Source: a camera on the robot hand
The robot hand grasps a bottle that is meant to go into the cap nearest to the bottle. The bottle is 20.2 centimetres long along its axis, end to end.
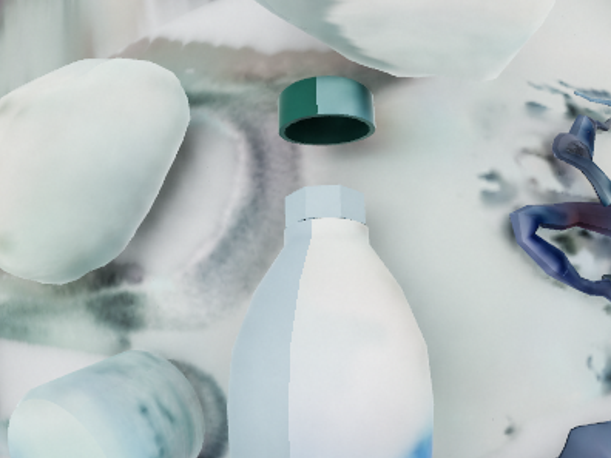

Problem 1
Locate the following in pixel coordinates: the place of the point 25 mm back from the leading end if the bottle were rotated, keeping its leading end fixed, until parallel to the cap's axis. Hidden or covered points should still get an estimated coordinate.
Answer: (328,269)
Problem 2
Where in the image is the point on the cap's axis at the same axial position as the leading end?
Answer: (330,198)
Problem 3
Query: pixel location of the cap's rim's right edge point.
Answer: (370,130)
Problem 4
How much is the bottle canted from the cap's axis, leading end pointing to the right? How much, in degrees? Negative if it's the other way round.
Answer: +1
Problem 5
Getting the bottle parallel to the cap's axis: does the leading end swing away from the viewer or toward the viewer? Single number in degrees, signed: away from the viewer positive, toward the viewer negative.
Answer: -12
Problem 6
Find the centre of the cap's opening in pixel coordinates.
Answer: (327,131)
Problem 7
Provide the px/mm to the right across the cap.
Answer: 2.9
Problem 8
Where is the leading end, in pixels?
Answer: (325,200)
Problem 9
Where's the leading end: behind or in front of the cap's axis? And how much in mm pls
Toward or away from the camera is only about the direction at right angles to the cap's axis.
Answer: 3.0 mm behind
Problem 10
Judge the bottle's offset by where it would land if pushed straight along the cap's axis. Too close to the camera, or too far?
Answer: Too far.
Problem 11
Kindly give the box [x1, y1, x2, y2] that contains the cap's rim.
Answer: [284, 116, 369, 144]
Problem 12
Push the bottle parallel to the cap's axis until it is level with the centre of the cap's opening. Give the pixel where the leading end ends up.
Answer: (322,134)
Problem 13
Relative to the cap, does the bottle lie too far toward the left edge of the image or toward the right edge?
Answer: It lies too far toward the left edge.
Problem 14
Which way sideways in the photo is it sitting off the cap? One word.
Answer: left
